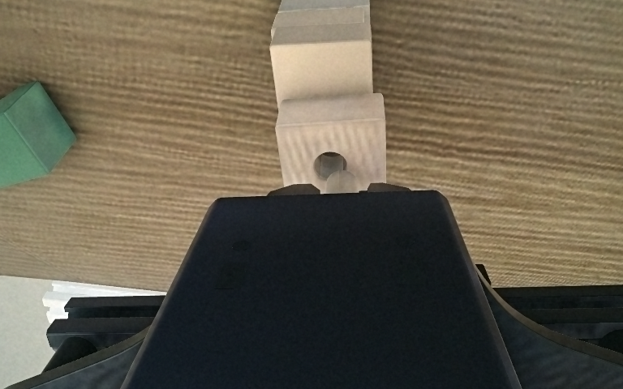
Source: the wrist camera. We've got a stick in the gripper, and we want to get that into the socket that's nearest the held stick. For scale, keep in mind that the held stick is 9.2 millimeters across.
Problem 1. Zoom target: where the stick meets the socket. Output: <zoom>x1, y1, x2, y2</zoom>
<zoom>300, 120, 410, 230</zoom>
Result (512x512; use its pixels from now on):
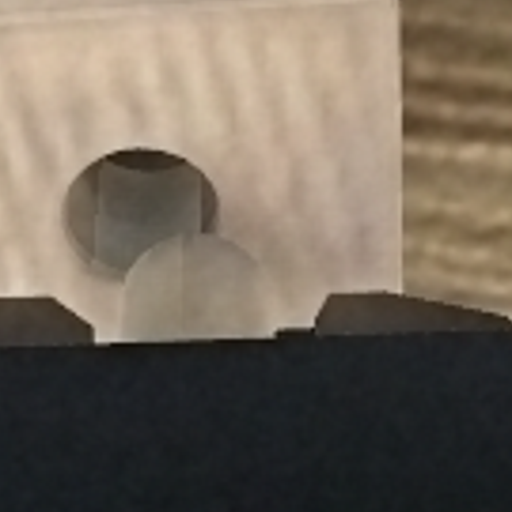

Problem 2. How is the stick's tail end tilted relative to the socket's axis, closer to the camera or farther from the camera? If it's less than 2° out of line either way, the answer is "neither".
closer

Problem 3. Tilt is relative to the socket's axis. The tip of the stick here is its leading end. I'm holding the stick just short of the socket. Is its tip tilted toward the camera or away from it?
Away from the camera.

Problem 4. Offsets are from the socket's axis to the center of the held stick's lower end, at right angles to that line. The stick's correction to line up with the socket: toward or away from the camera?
Toward

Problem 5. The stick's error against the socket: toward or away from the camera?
Away

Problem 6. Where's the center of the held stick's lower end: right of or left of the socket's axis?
right

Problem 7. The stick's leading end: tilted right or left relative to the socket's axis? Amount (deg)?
0°
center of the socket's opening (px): (142, 218)
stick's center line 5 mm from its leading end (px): (195, 330)
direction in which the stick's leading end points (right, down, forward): [0.05, -0.37, 0.93]
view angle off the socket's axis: 34°
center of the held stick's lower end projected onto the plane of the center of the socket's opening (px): (197, 269)
